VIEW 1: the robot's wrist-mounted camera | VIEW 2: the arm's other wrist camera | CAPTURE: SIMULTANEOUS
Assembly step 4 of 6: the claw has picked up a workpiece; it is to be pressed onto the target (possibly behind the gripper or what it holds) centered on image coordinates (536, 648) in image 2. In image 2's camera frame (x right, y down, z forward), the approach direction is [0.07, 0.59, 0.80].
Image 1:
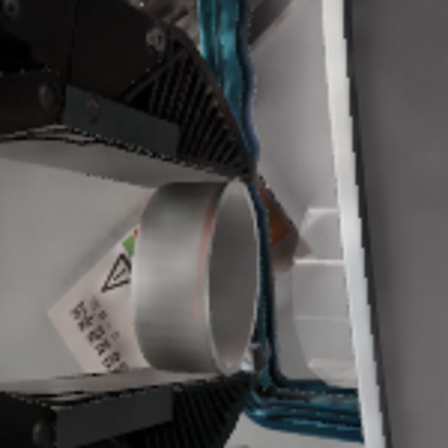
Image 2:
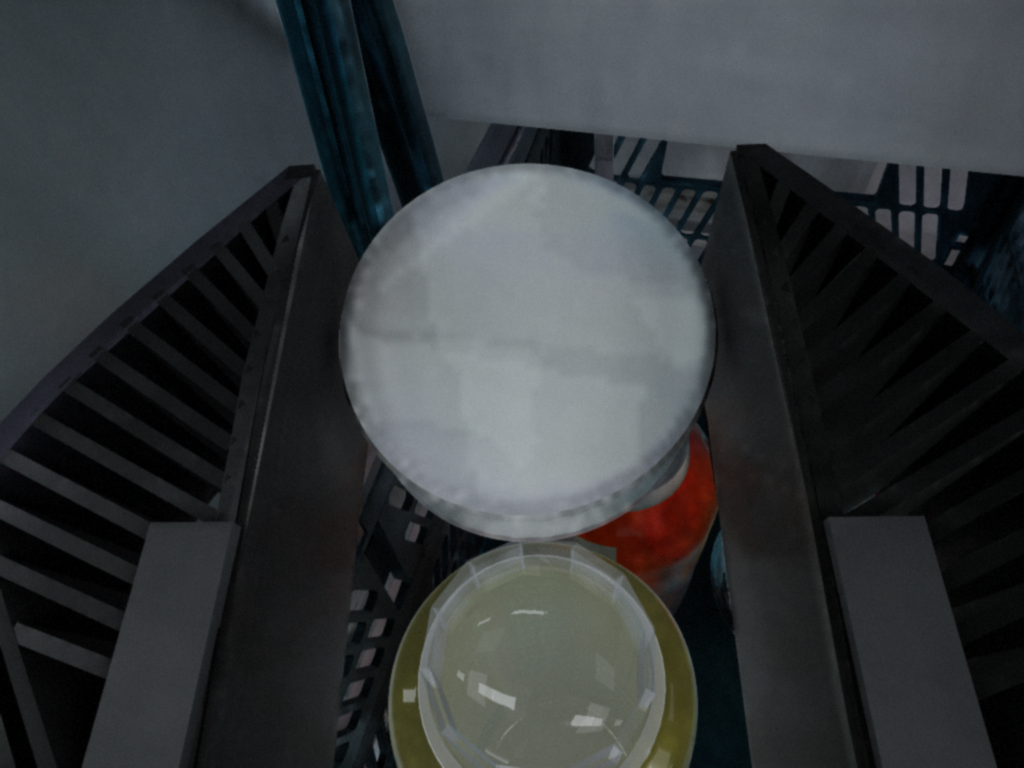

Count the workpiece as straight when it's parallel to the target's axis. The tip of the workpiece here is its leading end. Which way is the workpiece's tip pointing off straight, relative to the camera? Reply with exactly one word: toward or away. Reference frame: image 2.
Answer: away
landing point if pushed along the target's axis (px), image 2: [540, 503]
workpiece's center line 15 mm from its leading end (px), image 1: [166, 276]
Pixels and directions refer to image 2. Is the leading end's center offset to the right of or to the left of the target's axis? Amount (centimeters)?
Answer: right, 0.26 cm
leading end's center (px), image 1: [235, 278]
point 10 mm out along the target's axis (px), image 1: [286, 281]
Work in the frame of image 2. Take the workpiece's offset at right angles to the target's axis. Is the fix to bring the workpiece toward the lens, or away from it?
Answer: Toward the lens, 22.7 mm.
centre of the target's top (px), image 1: [339, 282]
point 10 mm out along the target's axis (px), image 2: [534, 627]
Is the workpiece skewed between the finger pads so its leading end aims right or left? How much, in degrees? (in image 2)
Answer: left, 1°
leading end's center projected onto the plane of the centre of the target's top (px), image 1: [391, 282]
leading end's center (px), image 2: [531, 377]
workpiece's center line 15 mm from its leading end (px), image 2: [526, 324]
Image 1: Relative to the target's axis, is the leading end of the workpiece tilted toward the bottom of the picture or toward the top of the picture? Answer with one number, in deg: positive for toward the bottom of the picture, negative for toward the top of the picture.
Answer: 0
